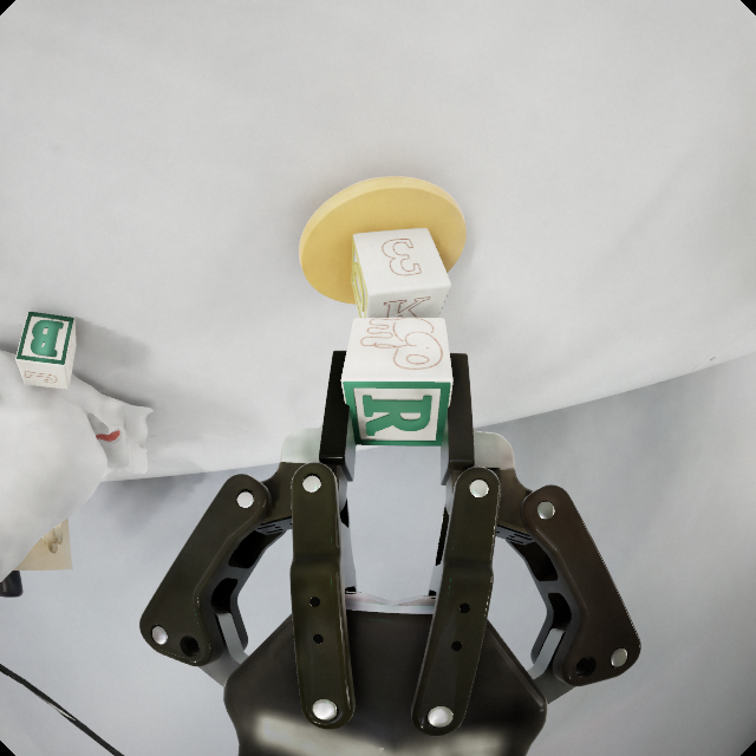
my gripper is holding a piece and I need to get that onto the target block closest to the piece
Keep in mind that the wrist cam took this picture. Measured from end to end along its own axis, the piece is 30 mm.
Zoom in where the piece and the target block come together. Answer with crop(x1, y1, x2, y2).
crop(260, 250, 500, 490)
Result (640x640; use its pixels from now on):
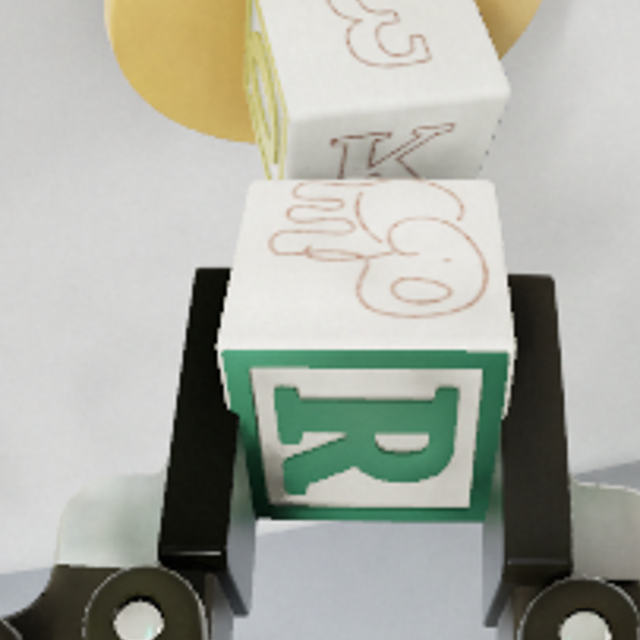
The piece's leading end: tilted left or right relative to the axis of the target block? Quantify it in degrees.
right, 10 degrees
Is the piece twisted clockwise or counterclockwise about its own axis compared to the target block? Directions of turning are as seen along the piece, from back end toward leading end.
counterclockwise
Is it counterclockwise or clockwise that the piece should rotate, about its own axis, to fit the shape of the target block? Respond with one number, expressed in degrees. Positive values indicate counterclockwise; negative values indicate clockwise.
-6
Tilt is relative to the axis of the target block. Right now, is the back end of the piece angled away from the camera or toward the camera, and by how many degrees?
Toward the camera, 27 degrees
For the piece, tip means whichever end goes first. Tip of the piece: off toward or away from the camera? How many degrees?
Away, 27°
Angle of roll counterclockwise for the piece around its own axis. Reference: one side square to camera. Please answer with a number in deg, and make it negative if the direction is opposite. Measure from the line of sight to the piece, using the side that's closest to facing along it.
2
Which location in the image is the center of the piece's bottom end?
(373, 269)
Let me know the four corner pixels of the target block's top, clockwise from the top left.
(288, 116), (516, 90), (468, 210), (277, 238)
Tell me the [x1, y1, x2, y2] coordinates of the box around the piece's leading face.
[249, 175, 494, 352]
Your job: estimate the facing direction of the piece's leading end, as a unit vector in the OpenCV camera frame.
[0.07, -0.69, 0.72]
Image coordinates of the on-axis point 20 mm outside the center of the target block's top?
(427, 294)
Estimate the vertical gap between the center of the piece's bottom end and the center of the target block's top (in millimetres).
14.8 mm
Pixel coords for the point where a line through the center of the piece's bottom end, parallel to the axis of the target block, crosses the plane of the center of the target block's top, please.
(347, 177)
